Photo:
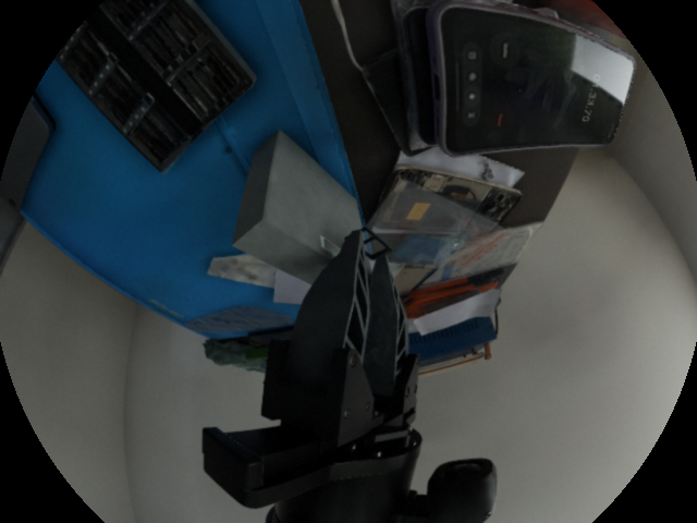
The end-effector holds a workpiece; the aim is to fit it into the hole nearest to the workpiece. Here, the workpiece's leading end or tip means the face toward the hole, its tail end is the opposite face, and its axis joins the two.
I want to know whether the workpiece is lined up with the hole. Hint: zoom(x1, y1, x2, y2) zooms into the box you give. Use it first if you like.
zoom(310, 200, 420, 310)
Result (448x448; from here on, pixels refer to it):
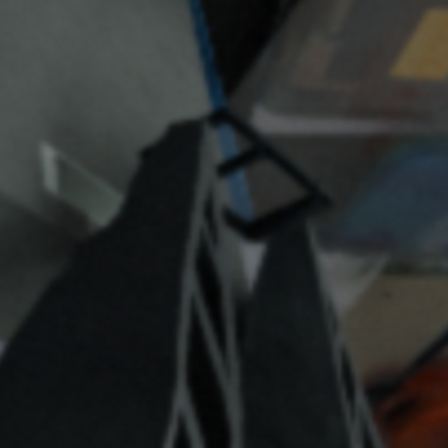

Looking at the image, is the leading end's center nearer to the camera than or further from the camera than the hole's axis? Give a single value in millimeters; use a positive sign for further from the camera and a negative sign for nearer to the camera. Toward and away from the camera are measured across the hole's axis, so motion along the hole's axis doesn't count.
7

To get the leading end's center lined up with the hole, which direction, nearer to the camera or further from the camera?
Nearer

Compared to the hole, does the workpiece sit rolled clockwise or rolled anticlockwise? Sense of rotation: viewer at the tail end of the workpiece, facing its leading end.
Anticlockwise

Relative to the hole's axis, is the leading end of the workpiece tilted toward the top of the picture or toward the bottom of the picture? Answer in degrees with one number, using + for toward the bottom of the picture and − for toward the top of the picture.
-2

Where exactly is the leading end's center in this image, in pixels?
(196, 202)

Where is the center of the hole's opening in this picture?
(143, 231)

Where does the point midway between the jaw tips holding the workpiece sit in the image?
(246, 175)

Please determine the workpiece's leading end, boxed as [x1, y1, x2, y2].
[132, 154, 251, 242]

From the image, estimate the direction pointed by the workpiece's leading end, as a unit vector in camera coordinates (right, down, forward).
[-0.81, 0.38, 0.44]

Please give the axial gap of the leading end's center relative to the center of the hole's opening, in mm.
6

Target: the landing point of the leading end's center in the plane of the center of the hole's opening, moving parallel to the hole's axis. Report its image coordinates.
(164, 219)

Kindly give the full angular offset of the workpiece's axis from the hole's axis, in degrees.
2
